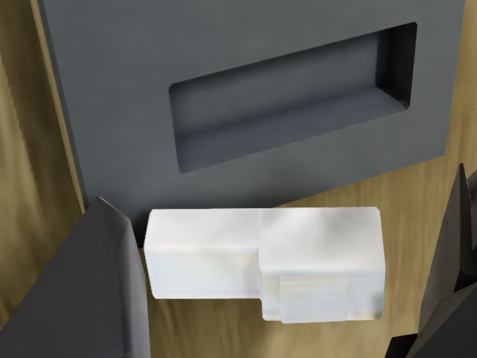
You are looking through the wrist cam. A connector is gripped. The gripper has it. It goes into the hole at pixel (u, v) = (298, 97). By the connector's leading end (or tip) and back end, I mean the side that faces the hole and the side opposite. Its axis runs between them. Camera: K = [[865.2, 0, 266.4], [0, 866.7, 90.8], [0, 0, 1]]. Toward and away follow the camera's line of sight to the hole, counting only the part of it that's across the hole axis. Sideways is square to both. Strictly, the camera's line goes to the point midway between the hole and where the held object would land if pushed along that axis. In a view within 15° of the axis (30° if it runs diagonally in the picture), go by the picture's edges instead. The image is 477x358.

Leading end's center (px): [265, 233]
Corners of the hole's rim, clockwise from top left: [167, 84], [417, 20], [409, 109], [179, 175]
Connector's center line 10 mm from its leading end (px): [263, 303]
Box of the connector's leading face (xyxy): [150, 204, 379, 259]
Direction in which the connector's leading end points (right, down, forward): [0.03, -0.62, 0.79]
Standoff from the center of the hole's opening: 8 mm
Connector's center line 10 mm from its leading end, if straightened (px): [299, 298]
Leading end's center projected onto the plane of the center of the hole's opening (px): [242, 188]

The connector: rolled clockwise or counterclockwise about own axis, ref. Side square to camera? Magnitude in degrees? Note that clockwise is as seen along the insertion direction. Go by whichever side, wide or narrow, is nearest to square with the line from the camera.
Counterclockwise, 4°

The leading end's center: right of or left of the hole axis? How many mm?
Left, 11 mm

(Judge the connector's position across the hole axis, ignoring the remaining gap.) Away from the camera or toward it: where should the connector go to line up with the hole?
Toward it

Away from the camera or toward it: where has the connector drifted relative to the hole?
Away from it

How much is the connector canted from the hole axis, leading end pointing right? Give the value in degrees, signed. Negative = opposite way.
21

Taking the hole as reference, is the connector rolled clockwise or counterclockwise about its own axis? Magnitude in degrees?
Counterclockwise, 1°

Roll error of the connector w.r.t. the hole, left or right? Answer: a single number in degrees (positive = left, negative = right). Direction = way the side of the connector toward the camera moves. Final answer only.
1

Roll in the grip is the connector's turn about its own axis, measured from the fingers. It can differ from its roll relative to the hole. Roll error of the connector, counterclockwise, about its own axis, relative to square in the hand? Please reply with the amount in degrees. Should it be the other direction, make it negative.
1

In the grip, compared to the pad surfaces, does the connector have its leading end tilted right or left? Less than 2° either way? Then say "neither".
neither
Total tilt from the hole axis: 23°
